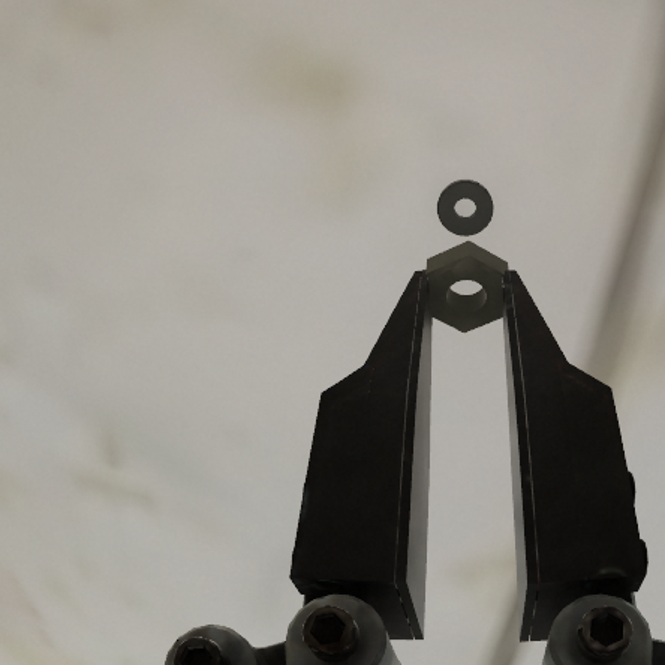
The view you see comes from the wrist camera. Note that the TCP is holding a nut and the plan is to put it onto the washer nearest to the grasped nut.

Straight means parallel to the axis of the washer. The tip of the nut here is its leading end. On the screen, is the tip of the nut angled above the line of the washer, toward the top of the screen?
Yes
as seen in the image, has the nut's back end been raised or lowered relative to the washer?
it's been lowered.
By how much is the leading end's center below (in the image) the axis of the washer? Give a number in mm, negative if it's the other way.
+4.5
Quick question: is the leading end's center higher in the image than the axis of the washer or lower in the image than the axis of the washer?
lower
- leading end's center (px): (466, 277)
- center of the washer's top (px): (465, 209)
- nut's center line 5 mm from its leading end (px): (466, 293)
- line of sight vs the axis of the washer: 12 deg
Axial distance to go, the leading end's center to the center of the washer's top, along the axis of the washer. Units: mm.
Can't tell exactly from nearly end-on: about 27 to 42 mm. A side view would help.
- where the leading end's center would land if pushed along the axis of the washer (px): (465, 228)
